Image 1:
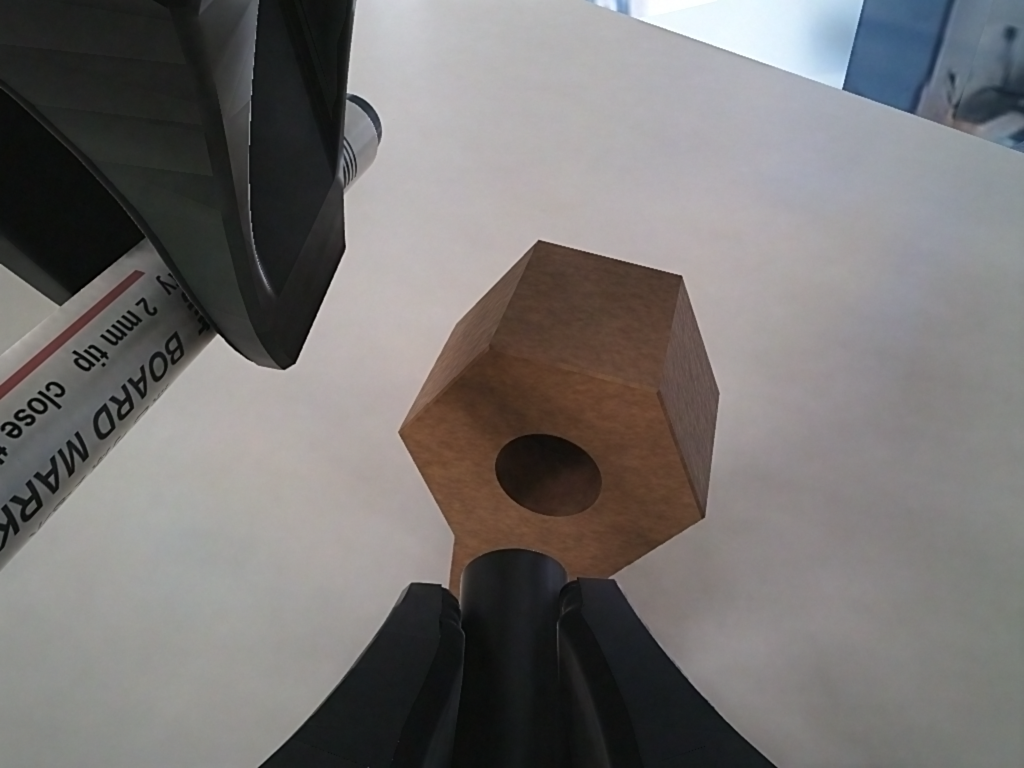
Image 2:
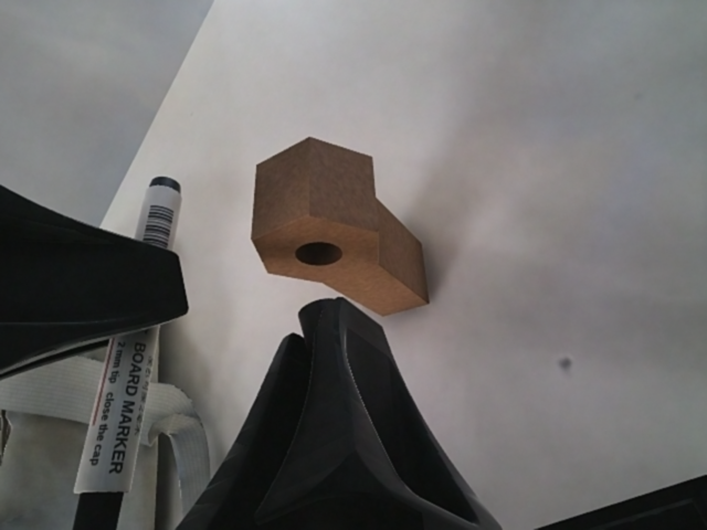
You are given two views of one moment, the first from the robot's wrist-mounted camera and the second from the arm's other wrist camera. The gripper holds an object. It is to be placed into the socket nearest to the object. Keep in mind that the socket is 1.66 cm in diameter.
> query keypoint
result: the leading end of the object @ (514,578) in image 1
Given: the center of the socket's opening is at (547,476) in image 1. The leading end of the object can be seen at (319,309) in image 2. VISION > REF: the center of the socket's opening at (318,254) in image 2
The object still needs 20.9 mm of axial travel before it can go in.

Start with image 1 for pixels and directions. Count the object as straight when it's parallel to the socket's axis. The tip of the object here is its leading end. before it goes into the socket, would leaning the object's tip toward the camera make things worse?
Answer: yes
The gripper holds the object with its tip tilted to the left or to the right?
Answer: The tip is tilted to the left.
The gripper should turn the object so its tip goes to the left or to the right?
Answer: So the tip goes to the right.
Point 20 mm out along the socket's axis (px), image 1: (516,574)
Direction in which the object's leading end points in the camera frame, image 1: [0.01, -0.70, 0.71]
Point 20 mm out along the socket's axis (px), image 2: (319,307)
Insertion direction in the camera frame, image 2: [-0.04, -0.88, 0.47]
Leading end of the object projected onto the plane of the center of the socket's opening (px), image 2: (318,254)
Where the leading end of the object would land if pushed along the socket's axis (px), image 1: (547,476)
